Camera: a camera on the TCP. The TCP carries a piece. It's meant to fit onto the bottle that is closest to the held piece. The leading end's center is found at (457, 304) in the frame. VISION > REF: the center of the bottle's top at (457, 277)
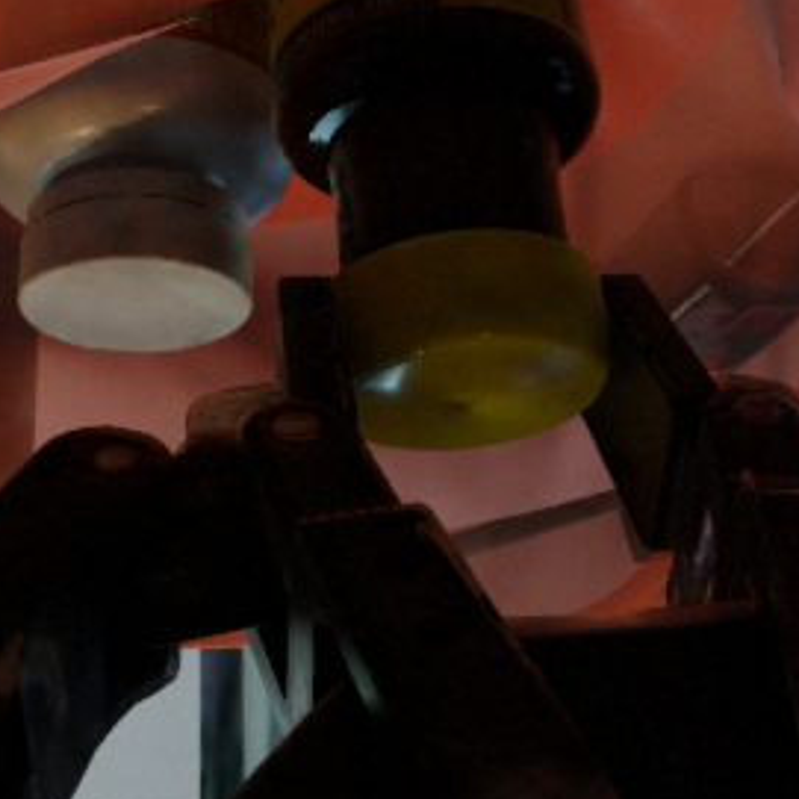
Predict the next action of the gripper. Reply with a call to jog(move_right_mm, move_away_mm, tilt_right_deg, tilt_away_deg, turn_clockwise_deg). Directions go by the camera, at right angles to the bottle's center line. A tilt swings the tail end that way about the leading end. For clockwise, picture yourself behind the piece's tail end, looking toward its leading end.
jog(0.4, 0.1, -2, 4, 0)
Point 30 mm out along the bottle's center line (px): (477, 485)
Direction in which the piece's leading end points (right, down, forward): [-0.02, -0.86, 0.51]
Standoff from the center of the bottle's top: 4.0 mm
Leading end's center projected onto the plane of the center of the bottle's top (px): (454, 277)
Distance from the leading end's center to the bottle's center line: 0.4 mm
